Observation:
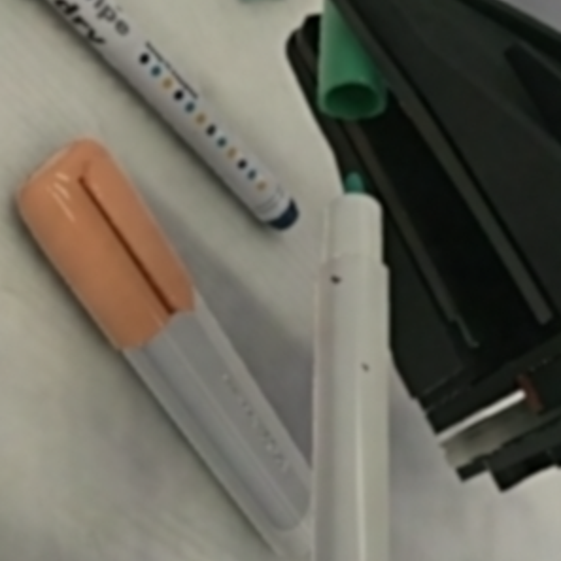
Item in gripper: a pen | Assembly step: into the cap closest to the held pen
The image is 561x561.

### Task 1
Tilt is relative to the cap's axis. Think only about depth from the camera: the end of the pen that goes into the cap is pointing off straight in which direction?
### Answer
Toward the camera
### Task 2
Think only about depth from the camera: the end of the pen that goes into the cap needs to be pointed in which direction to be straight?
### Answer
Away from the camera
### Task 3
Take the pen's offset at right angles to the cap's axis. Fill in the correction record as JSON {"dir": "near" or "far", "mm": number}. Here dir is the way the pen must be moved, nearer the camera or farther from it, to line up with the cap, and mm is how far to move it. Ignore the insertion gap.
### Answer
{"dir": "near", "mm": 3.3}
